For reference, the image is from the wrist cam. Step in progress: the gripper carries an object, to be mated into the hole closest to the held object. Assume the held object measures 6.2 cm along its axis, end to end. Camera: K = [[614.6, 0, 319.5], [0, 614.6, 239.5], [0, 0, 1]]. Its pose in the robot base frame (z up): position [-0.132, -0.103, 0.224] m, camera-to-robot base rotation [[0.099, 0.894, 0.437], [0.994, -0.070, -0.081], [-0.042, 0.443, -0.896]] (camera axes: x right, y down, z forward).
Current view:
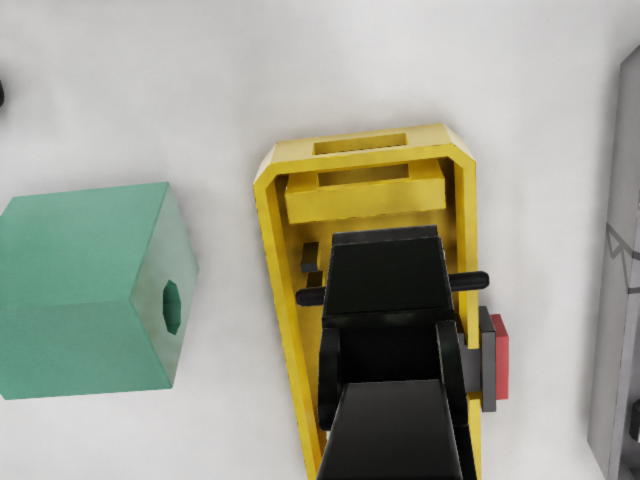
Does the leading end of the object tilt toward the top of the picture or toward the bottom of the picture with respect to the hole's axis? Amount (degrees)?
1.0° down
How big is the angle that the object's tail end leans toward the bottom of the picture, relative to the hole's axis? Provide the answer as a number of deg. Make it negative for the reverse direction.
-1.0
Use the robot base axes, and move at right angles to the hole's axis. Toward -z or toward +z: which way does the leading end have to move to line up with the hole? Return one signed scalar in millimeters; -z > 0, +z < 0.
2.2
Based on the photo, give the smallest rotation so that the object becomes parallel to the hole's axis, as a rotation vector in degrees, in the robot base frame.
[1, 0, -1]
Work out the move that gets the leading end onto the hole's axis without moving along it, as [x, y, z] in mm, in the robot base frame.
[1.0, 0.0, -2.2]
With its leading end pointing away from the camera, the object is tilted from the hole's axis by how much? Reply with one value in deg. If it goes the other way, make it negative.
-0.1
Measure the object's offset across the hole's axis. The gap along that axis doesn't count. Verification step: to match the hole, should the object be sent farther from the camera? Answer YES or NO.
YES
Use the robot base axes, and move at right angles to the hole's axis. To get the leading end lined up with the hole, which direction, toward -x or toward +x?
+x
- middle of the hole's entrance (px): (172, 307)
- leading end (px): (296, 298)
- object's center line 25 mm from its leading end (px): (372, 290)
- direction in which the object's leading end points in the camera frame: [-0.99, 0.11, 0.09]
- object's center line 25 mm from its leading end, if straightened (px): (372, 292)
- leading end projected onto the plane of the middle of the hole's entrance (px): (169, 308)
